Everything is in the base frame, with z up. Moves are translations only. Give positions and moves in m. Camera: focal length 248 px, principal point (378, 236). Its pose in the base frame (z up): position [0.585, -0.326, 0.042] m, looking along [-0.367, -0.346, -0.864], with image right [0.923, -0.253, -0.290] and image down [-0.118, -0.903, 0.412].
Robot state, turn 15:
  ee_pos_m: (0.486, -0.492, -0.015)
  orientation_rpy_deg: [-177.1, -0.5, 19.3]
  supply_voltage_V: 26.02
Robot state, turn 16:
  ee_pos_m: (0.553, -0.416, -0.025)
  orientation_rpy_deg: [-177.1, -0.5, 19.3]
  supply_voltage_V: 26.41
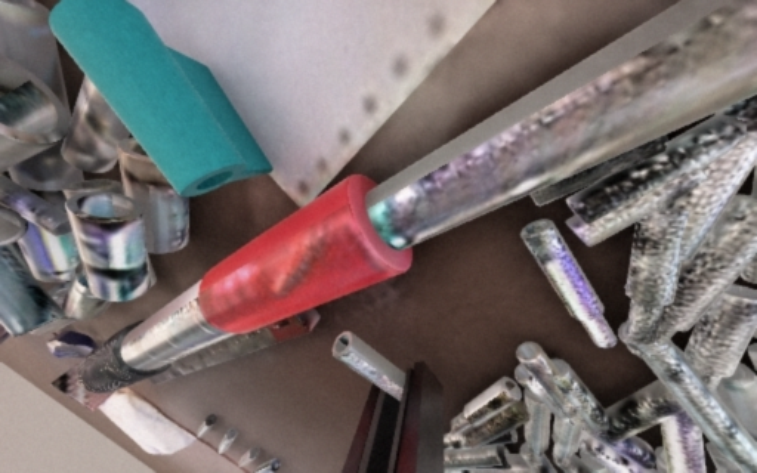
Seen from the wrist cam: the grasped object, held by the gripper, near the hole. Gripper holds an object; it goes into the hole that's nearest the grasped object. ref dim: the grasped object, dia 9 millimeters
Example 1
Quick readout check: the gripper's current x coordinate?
0.553
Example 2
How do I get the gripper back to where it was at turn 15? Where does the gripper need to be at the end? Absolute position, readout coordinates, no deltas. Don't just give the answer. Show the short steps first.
Now at (0.553, -0.416, -0.025)
Move by (-0.067, -0.076, 0.010)
x: 0.553 - 0.067 = 0.486
y: -0.416 - 0.076 = -0.492
z: -0.025 + 0.010 = -0.015
Answer: (0.486, -0.492, -0.015)
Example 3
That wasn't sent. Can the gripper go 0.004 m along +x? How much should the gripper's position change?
(0.004, 0.000, 0.000)
